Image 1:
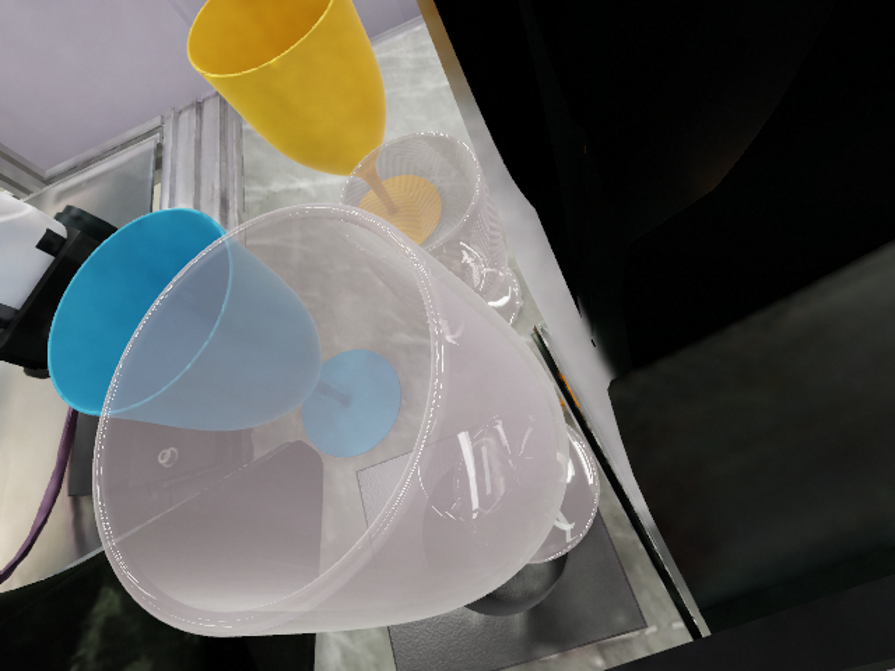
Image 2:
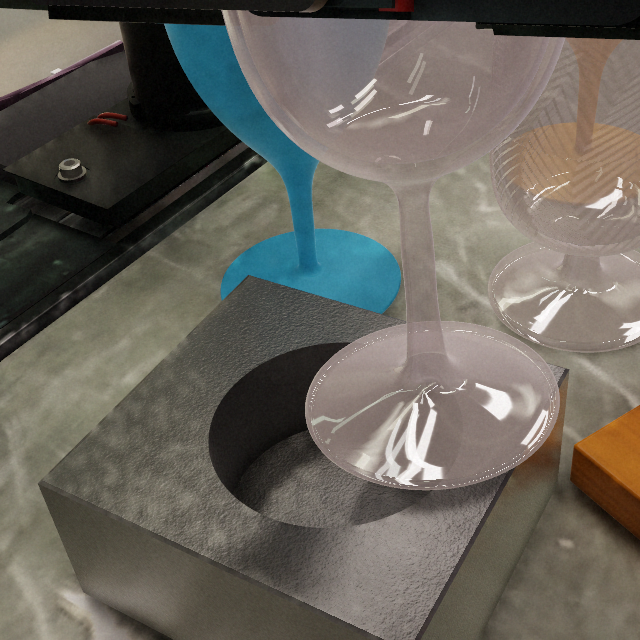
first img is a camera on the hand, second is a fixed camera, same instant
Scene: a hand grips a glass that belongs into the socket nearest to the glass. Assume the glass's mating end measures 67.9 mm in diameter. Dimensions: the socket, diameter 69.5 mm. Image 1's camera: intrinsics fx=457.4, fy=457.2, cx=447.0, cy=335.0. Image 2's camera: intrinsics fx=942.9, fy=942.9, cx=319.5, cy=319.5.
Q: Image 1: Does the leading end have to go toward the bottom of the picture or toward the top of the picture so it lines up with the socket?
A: Down
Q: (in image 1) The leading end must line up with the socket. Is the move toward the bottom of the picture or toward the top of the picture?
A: Down
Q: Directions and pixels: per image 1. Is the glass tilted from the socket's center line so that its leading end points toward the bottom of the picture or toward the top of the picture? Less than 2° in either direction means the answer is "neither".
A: neither
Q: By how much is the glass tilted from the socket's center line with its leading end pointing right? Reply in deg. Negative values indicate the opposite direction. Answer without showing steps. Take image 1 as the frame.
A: +5
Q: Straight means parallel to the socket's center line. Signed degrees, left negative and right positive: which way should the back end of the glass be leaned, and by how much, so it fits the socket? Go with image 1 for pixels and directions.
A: +5°
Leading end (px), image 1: (523, 482)
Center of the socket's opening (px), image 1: (492, 530)
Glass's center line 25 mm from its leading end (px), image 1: (509, 477)
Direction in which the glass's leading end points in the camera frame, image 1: [0.37, 0.36, 0.86]
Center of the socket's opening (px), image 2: (334, 425)
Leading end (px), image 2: (430, 401)
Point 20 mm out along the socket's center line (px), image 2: (328, 371)
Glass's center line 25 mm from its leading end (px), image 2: (424, 326)
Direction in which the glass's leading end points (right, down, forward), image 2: [0.13, 0.81, 0.57]
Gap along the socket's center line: 5 mm
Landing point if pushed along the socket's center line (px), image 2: (430, 414)
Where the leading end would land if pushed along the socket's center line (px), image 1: (524, 482)
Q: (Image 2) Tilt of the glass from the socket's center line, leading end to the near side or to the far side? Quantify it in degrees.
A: 4° to the near side
